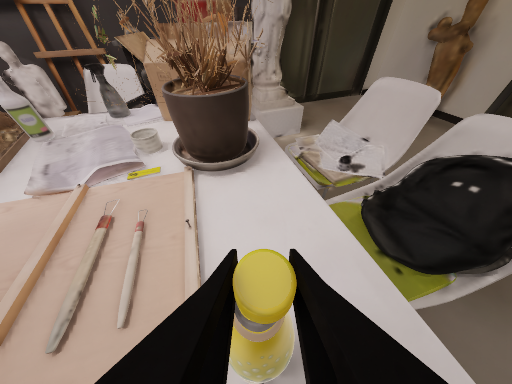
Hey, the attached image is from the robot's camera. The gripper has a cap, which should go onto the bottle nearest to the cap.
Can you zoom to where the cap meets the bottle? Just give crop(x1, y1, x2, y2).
crop(190, 230, 310, 350)
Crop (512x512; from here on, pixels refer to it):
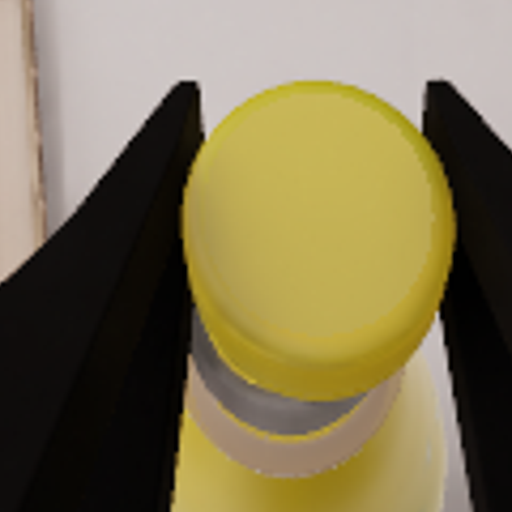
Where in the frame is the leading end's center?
(315, 250)
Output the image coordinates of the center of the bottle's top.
(288, 288)
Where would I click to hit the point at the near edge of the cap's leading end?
(314, 402)
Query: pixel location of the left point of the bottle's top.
(185, 284)
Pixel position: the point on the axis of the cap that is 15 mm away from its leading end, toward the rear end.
(317, 211)
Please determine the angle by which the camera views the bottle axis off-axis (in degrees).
16.7°
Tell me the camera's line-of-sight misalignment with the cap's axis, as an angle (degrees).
14.7°
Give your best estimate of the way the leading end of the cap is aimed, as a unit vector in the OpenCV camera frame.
[0.02, 0.67, 0.74]
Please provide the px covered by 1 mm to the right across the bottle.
8.0
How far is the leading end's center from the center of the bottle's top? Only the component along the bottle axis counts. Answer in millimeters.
3.2 mm
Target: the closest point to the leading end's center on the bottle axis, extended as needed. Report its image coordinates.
(288, 279)
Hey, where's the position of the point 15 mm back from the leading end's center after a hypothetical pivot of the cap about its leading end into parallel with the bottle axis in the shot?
(318, 201)
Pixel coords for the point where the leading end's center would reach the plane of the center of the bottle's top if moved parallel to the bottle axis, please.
(315, 259)
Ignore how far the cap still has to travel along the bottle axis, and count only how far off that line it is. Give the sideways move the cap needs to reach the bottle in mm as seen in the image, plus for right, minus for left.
-3.3 mm
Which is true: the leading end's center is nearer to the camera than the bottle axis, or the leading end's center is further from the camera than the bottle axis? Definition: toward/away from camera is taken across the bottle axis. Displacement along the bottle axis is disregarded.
Further
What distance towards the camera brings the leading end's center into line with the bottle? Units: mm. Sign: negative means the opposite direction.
3.5
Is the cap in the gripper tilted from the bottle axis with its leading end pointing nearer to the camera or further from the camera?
Further
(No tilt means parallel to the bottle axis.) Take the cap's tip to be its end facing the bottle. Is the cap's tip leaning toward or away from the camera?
It's leaning away from the camera.
